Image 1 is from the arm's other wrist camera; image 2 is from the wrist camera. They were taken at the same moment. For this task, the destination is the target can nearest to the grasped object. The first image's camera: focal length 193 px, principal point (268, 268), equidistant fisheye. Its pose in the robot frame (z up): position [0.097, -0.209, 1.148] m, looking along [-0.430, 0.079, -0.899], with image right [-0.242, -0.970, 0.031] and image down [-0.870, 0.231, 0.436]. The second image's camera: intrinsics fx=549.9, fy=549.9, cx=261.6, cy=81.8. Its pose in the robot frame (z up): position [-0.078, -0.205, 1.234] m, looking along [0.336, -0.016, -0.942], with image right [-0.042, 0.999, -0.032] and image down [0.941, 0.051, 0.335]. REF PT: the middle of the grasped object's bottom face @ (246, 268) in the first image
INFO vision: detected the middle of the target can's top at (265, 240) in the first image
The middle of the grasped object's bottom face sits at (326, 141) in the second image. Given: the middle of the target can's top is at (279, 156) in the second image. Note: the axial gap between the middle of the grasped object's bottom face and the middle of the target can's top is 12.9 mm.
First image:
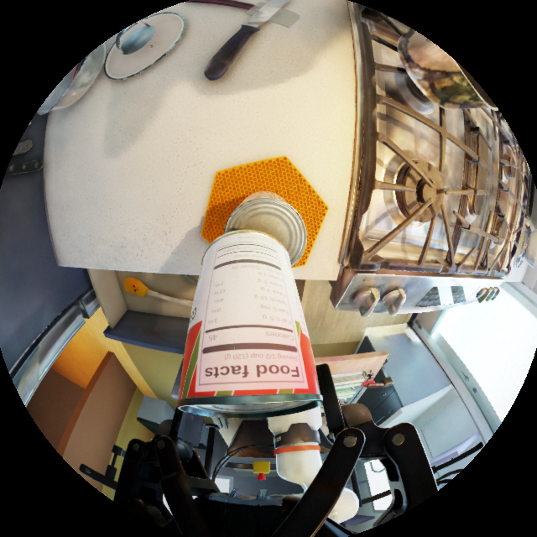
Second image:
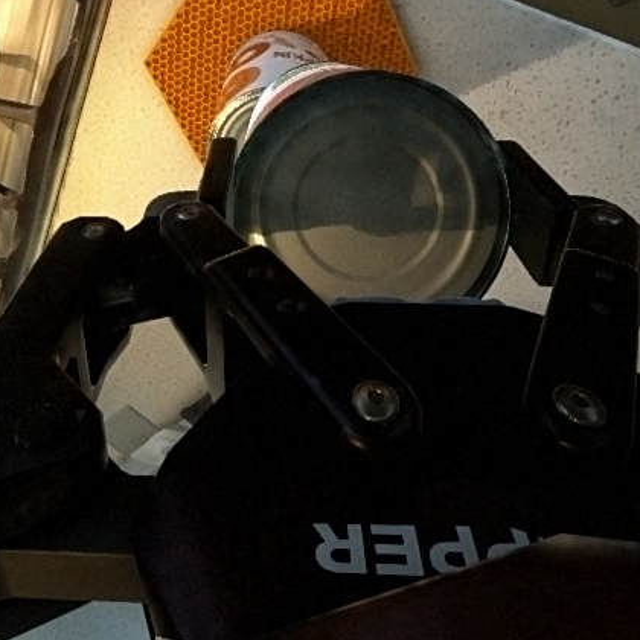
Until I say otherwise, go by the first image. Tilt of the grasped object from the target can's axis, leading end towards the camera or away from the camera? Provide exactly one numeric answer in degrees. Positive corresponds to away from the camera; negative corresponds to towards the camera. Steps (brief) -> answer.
Leading end at (246, 268)
50 mm back along its center line: (247, 317)
If it were straight, that would be at (240, 303)
The difference has a component of 15.8 px away from the camera
At about 1.21 px/mm, that's 15.8 / 1.21 = 13.1 mm
Its back end leans asin(13.1 / 50) = 15° that way, so its leading end points towards the camera
Answer: -15

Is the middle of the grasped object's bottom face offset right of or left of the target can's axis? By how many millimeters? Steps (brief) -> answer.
Leading end at (246, 268), target can at (265, 240)
Gap along the axis ≈ 12.9 mm
Pushed straight on, it lands at (247, 262)
Its miss has a component of 16.5 px left
Scale that way ≈ 1.13 px/mm
Offset = 16.5 / 1.13 = 14.6 mm
Answer: Left, 14.6 mm

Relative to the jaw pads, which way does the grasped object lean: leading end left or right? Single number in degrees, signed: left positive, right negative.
0

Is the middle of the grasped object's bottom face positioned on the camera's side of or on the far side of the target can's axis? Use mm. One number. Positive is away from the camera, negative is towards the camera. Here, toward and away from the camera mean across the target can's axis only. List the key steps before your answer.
The first image: leading end at (246, 268), target can at (265, 240)
The second image: leading end at (326, 141), target can at (279, 156)
Let g be the gap along the axis, d the offset away from the first image's camera, and s the offset to the right in the first image
s ≈ -14.5 mm
In the first image it looks 22.7 mm out along the axis: 0.3 g + 0.94 d + 0.14 s = 22.7
In the second image it looks -7.3 mm out along the axis: 0.46 g - 0.82 d - 0.34 s = -7.3
Solving: g = 12.9 mm, d = 22.2 mm
Answer: 22.2

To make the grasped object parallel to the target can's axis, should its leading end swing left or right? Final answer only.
Right

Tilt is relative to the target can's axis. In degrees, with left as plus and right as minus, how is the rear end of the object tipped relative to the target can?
-5°

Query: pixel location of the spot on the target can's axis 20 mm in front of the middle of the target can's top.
(265, 247)

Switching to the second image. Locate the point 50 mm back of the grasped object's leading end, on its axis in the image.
(340, 163)

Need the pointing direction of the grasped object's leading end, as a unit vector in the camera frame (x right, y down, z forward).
[0.01, -0.06, 1.00]

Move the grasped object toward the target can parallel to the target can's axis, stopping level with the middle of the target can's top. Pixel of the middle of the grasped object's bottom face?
(324, 129)

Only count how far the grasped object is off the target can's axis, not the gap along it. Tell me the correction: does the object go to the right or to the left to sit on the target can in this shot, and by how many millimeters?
To the left, 23.1 millimeters
